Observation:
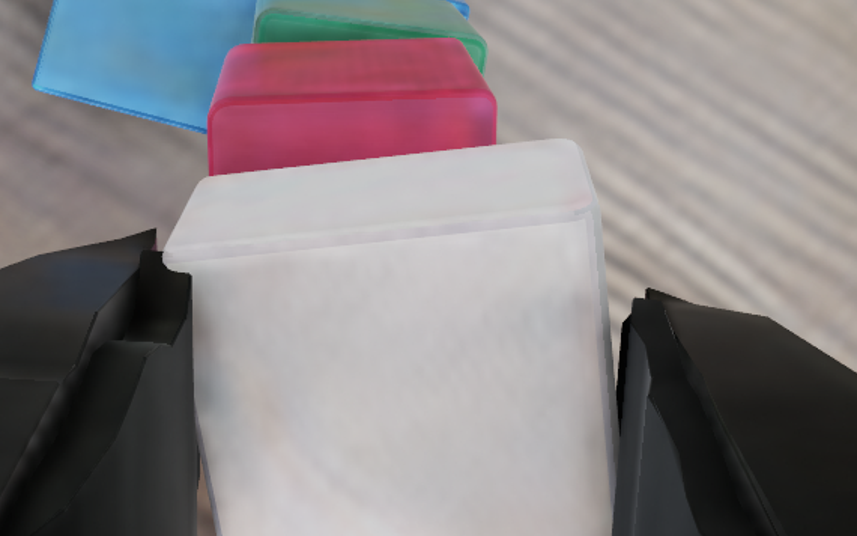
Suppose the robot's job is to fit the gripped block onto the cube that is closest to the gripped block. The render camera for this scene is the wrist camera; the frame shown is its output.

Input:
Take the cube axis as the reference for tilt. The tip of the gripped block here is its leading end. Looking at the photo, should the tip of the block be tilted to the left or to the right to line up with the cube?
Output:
To the left.
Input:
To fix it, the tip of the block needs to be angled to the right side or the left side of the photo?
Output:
It needs to be angled to the left side.
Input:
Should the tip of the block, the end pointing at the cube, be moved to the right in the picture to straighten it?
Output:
No
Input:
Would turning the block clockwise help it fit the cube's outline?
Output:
Yes.
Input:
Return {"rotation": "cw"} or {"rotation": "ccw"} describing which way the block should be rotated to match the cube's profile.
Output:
{"rotation": "cw"}
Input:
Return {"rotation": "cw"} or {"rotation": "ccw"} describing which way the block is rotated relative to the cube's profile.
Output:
{"rotation": "ccw"}
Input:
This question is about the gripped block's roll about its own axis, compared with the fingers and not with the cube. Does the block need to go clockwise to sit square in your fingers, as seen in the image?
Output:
Yes
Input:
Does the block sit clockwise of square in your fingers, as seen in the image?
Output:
No
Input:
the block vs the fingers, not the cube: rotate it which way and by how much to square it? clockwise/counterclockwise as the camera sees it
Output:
clockwise, 10°
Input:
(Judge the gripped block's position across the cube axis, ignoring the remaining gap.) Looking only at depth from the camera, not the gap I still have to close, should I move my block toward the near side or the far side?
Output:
Toward the far side.
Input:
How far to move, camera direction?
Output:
1.5 mm away from the camera.
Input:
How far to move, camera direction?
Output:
1.5 mm away from the camera.
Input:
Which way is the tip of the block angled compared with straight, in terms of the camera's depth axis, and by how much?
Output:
Toward the camera, 3°
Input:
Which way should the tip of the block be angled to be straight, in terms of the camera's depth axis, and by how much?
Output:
Away from the camera, 3°
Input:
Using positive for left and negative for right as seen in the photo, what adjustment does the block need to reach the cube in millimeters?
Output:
+3.3 mm
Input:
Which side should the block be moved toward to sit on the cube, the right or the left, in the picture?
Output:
left
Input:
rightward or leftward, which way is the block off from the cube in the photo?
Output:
rightward
